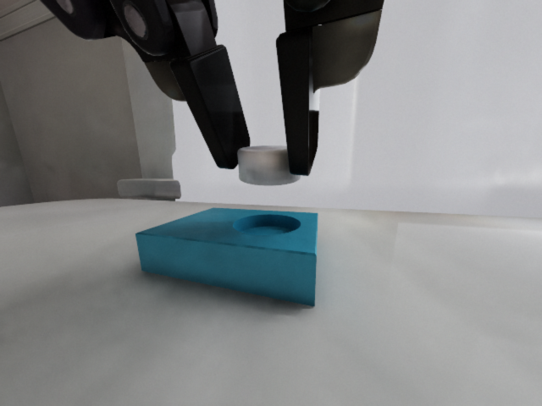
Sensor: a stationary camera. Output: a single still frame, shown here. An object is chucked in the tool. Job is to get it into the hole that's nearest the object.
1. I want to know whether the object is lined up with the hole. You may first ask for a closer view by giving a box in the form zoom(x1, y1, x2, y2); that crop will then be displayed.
zoom(220, 130, 350, 260)
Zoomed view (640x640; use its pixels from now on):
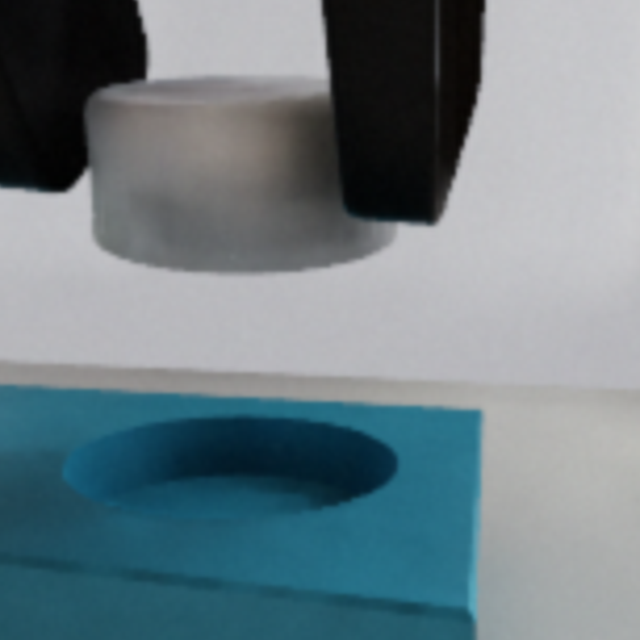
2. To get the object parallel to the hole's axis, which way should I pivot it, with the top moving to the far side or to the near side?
Far side
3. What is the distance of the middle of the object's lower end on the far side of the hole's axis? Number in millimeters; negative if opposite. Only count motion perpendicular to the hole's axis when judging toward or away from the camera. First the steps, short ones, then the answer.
Leading end at (244, 227), hole at (231, 457)
Gap along the axis ≈ 22.8 mm
Pushed straight in, it lands at (248, 461)
Its miss has a component of 5.2 px to the near side
Scale that way ≈ 3.03 px/mm
Offset = 5.2 / 3.03 = 1.7 mm
=> -1.7
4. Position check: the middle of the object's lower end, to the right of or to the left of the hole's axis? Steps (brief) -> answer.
Leading end at (244, 227), hole at (231, 457)
Gap along the axis ≈ 22.8 mm
Pushed straight in, it lands at (248, 461)
Its miss has a component of 17.0 px right
Scale that way ≈ 10.04 px/mm
Offset = 17.0 / 10.04 = 1.7 mm
=> Right
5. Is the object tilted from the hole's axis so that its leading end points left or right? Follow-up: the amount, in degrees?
0 degrees
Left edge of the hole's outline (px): (65, 460)
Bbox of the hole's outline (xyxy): [62, 416, 397, 518]
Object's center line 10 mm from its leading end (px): (243, 116)
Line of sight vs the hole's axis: 73 degrees
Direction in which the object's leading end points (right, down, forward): [0.01, 0.91, 0.41]
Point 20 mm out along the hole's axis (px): (227, 256)
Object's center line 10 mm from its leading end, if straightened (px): (243, 116)
